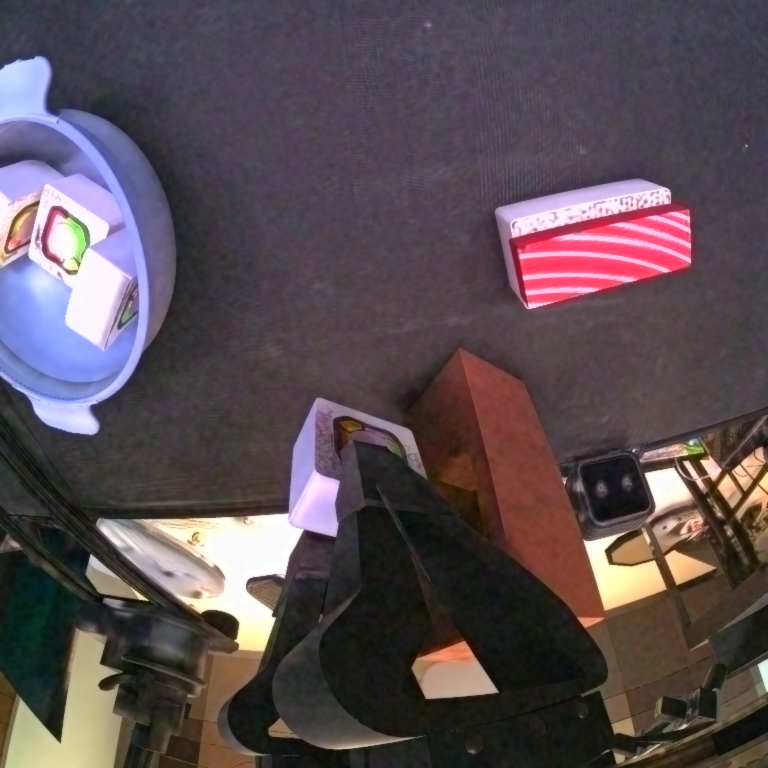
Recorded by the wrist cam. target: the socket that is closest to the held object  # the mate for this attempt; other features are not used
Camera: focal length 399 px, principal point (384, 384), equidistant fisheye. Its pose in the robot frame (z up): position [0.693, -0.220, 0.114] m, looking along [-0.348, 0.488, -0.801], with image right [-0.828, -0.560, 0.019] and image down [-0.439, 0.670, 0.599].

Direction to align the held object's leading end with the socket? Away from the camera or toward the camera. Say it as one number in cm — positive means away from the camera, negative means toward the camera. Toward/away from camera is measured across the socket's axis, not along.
-0.18
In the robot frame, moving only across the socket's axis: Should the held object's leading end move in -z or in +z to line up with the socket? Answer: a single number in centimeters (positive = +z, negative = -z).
+0.16
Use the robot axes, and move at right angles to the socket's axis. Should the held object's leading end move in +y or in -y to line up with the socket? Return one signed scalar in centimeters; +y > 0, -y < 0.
-0.09
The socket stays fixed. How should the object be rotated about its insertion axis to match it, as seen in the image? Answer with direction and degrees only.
clockwise 12 degrees
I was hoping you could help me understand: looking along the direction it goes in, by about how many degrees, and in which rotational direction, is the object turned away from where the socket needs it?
12° counterclockwise
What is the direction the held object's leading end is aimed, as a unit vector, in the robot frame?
[-0.99, -0.11, -0.04]
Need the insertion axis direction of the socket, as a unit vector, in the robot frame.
[-1.00, -0.08, 0.00]
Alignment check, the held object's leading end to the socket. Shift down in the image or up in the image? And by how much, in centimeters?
0.05 cm down
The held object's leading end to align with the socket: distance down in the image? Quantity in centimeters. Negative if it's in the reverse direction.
+0.05
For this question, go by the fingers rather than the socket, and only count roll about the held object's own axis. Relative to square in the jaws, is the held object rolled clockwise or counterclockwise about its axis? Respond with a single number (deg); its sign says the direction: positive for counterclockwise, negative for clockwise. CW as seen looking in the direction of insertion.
+6
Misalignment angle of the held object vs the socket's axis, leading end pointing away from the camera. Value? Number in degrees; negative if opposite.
0
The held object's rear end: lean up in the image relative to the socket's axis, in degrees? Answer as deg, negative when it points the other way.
-3
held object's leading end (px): (406, 486)
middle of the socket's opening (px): (453, 503)
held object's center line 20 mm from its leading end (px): (352, 471)
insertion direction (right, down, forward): [0.87, 0.39, 0.31]
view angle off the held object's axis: 63°
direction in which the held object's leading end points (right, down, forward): [0.88, 0.34, 0.32]
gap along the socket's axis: 1.88 cm
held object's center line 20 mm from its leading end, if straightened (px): (353, 468)
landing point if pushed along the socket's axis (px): (451, 501)
